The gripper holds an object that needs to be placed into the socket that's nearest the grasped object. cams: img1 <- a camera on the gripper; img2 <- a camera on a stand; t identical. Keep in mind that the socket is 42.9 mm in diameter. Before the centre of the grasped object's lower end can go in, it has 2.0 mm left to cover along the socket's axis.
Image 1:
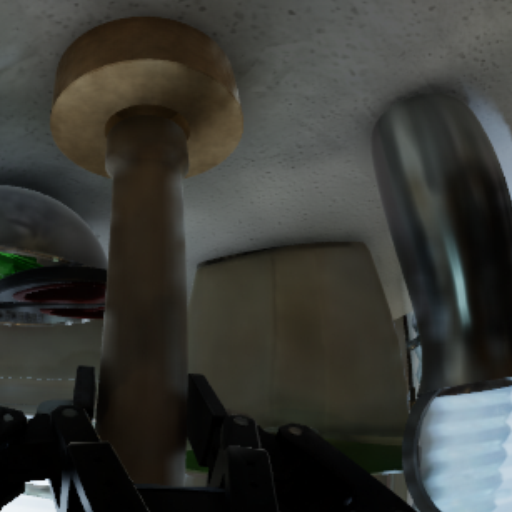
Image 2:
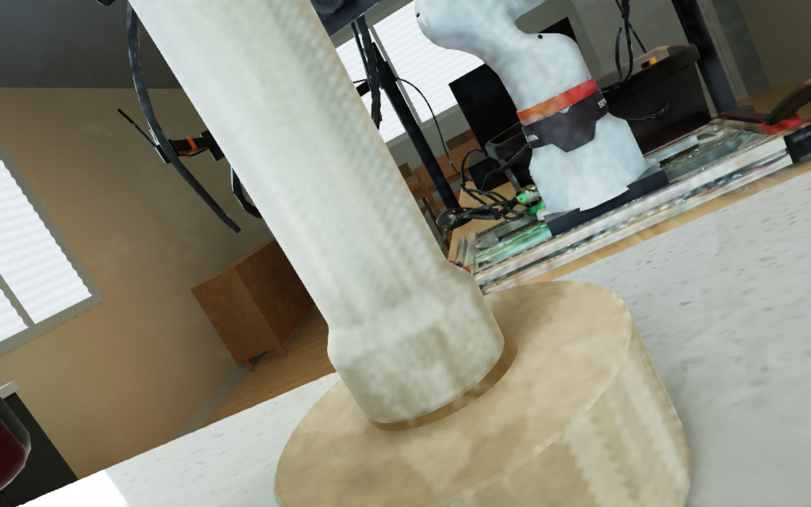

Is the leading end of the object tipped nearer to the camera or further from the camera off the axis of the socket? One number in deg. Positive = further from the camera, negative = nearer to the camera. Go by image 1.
+0.9
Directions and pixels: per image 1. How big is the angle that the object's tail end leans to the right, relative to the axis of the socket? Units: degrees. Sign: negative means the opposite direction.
-0.8
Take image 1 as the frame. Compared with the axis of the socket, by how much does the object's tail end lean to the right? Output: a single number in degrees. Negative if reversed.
-0.8
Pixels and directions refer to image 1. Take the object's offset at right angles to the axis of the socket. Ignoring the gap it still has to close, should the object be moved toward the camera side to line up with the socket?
Yes
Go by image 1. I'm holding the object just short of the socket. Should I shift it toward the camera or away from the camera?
I should shift it toward the camera.
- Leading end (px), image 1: [146, 138]
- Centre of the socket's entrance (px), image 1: [147, 132]
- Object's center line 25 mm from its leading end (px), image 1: [147, 178]
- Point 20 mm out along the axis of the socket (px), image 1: [148, 163]
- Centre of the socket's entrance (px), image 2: [440, 376]
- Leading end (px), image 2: [434, 375]
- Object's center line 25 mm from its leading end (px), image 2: [386, 291]
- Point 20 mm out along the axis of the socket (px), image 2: [404, 310]
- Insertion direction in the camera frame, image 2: [0.47, 0.87, 0.18]
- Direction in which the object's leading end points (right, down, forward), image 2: [0.48, 0.86, 0.16]
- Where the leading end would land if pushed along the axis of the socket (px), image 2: [438, 382]
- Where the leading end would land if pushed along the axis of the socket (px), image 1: [146, 135]
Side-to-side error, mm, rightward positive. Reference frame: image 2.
-1 mm
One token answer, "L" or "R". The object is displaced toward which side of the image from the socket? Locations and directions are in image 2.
L
